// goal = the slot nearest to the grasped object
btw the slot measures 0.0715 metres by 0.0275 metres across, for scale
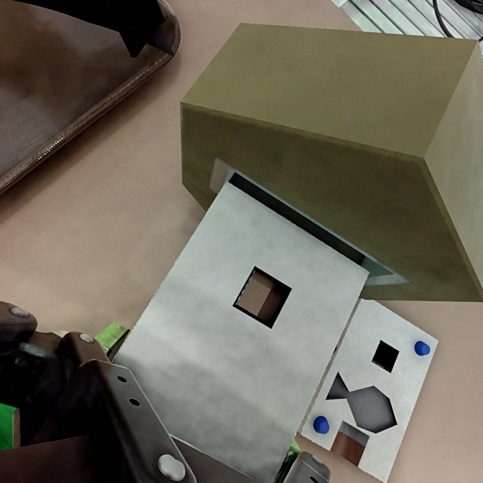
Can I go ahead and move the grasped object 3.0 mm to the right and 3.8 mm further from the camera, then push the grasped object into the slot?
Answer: Not yet. That move goes the wrong way. Shift the grasped object 3.0 mm to the right and 3.8 mm nearer to the camera. Then push it straight in.
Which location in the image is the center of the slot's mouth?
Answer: (299, 230)
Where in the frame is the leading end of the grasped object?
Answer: (290, 232)
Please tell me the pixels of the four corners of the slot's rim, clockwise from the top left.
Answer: (229, 168), (394, 274), (353, 278), (220, 194)
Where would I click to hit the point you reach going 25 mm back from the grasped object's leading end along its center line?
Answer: (261, 285)
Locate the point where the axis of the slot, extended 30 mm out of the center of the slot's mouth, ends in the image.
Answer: (263, 295)
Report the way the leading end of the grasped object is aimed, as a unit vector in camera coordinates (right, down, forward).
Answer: [0.49, -0.84, 0.23]
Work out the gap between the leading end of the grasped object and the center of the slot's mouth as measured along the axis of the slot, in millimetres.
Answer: 1.3
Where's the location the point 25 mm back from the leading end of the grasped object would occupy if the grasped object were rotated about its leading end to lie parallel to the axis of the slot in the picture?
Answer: (261, 284)
